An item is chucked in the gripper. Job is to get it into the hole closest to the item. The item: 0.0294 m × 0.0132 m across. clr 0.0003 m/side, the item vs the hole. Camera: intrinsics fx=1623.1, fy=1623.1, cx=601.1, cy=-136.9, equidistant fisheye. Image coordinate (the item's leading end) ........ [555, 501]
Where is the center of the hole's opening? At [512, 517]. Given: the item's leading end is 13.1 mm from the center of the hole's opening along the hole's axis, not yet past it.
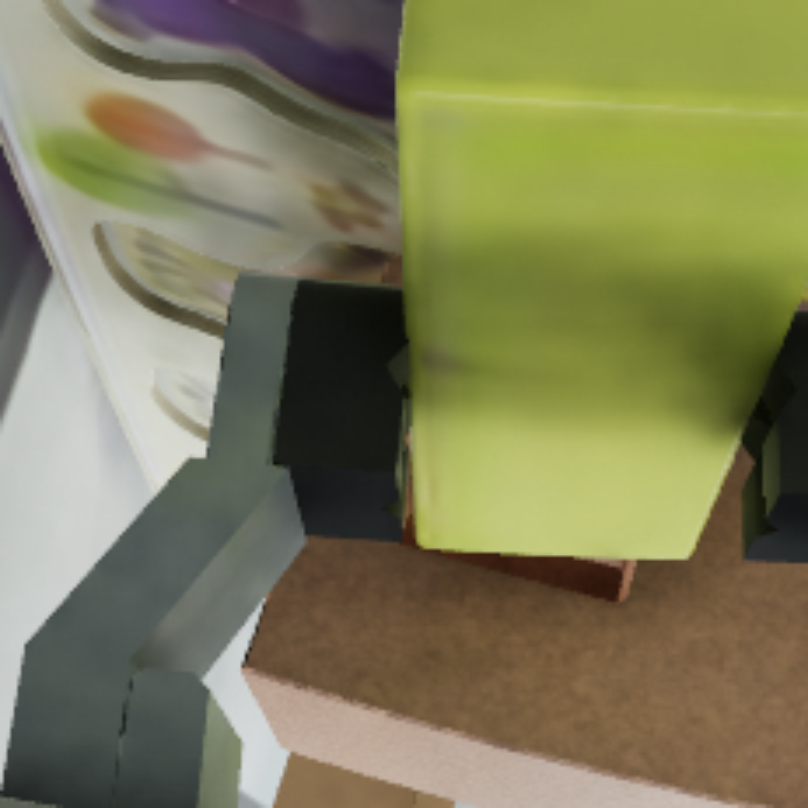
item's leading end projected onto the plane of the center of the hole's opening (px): [548, 537]
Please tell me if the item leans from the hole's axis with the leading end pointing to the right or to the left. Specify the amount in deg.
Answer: 0 degrees
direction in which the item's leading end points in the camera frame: [-0.08, 0.67, 0.74]
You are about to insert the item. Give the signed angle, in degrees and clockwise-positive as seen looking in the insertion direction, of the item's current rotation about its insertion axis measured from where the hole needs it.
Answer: -13°
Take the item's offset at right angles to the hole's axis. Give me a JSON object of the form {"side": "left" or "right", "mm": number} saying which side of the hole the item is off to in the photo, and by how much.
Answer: {"side": "right", "mm": 4.4}
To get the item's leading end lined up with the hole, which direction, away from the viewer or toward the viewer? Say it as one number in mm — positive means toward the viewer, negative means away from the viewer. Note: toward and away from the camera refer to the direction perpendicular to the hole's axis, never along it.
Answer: -1.7
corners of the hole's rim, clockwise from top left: [405, 430], [652, 497], [624, 605], [370, 535]
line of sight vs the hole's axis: 18 degrees
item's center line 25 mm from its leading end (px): [570, 414]
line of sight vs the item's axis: 20 degrees
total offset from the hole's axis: 4.7 mm
